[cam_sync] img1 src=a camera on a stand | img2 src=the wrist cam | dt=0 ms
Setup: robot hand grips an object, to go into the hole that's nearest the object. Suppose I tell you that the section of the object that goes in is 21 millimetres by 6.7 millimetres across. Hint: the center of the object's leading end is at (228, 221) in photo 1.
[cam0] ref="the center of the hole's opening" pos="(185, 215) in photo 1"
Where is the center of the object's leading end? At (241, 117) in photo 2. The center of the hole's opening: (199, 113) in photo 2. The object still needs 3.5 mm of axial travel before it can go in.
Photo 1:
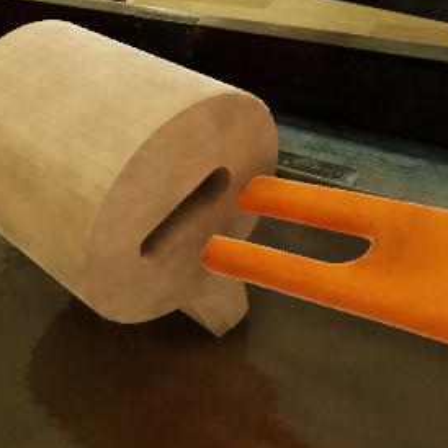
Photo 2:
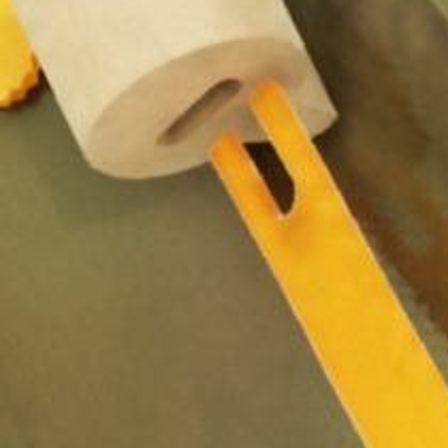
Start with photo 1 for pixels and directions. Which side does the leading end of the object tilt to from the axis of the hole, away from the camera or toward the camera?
away
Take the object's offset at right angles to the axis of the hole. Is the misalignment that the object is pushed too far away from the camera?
Yes
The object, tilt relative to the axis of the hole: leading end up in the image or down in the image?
down
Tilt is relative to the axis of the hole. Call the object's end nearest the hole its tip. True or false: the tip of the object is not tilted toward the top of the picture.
True
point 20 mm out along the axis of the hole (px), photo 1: (283, 273)
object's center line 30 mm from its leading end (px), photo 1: (408, 265)
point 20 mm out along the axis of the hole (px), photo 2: (243, 205)
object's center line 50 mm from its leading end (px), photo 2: (354, 319)
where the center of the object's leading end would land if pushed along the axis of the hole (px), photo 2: (234, 100)
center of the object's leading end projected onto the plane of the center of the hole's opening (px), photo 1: (212, 212)
